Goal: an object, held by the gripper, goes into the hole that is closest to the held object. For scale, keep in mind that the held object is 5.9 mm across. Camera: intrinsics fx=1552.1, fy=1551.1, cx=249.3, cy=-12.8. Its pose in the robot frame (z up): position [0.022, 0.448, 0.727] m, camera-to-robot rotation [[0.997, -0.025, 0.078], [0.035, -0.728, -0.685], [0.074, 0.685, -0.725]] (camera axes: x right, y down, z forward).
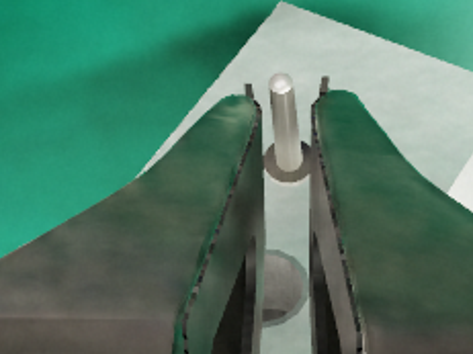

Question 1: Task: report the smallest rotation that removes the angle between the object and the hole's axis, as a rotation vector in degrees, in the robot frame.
[-10, -1, -1]
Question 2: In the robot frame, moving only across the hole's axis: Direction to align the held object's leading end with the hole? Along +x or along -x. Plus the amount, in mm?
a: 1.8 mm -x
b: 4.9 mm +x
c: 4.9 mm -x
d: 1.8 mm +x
c
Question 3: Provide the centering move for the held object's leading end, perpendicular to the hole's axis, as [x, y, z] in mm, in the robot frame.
[-4.9, -0.6, -0.1]
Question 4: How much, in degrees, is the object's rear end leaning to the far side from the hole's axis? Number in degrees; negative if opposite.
-10
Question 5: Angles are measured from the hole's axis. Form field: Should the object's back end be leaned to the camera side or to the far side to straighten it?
The back end should be leaned 10° to the far side.
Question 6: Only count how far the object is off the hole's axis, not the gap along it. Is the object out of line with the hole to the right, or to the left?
right
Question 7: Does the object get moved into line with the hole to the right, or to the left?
left
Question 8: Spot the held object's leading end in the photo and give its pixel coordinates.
[290, 169]
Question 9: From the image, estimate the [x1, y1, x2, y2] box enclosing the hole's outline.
[222, 254, 302, 321]
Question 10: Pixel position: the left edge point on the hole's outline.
[221, 292]
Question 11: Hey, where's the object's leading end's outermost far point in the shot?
[287, 147]
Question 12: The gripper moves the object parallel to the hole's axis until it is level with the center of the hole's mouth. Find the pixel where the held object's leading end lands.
[301, 284]
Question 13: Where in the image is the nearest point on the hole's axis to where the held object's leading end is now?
[247, 173]
